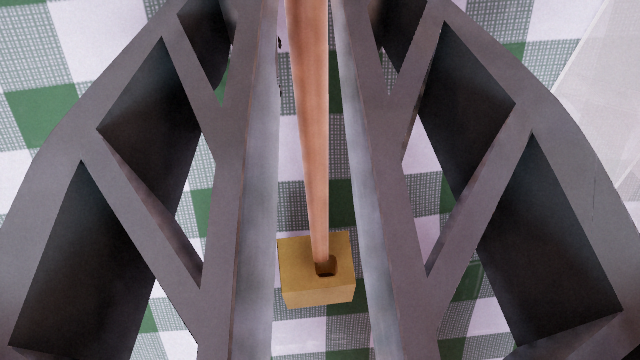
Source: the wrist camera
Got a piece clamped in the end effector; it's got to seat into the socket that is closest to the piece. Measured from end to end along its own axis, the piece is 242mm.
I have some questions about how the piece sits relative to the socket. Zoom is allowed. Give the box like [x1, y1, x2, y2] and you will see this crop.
[270, 200, 370, 300]
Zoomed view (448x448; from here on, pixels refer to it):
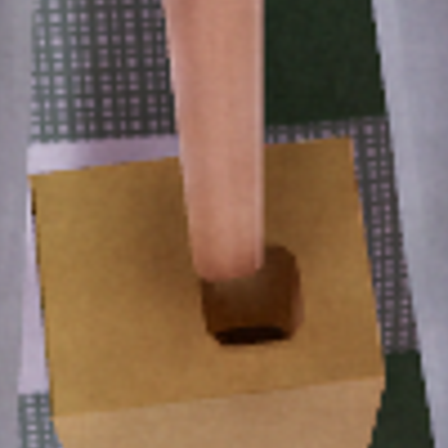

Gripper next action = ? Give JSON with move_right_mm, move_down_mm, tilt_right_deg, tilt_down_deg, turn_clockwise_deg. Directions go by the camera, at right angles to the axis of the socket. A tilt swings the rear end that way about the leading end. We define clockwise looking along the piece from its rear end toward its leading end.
{"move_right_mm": 2.2, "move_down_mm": 3.5, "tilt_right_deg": 0, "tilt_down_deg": 0, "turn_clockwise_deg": 0}
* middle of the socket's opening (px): (251, 294)
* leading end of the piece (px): (226, 247)
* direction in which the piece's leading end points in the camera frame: [0.02, 0.37, 0.93]

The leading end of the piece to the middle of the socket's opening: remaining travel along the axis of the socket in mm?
Hard to tell from nearly end-on: roughly 0 to 9 mm. A look from the side would settle it.
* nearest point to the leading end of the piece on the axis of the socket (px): (251, 286)
